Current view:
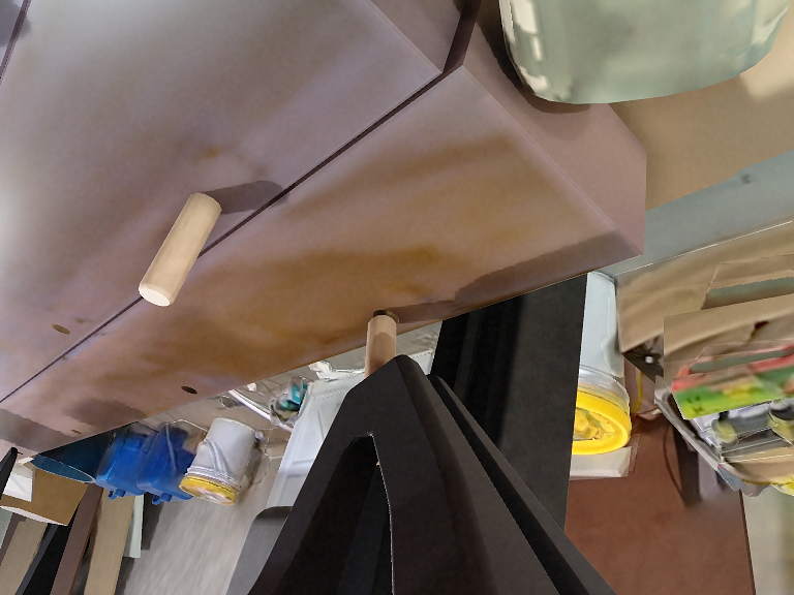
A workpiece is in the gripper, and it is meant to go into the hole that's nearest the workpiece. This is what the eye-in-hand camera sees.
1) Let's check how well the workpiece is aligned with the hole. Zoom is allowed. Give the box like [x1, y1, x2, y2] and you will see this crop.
[290, 300, 410, 420]
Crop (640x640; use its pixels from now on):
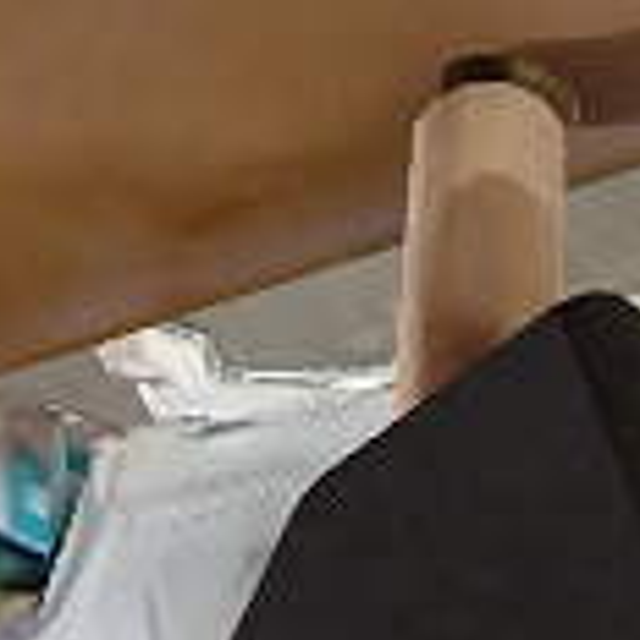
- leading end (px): (490, 125)
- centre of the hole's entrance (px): (508, 95)
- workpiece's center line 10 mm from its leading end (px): (480, 331)
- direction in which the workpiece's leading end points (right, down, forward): [0.02, -0.69, 0.73]
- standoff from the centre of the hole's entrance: 1.7 mm
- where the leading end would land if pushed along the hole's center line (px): (501, 88)
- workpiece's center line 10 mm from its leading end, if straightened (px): (419, 361)
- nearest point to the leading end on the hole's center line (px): (497, 132)
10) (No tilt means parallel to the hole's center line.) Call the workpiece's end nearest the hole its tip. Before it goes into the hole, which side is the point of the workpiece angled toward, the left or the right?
It's angled toward the left.
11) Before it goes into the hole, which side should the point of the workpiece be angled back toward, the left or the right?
It should be angled back toward the right.
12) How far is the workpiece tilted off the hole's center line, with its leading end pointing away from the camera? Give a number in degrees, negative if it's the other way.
16
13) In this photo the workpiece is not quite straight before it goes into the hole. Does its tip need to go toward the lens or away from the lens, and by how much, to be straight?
Toward the lens, 16°
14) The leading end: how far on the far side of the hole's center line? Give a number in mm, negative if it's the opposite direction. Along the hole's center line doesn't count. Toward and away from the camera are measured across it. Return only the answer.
-0.4
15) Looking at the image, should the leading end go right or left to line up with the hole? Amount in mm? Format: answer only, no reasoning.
0.3 mm right
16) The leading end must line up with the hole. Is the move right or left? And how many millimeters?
0.3 mm right
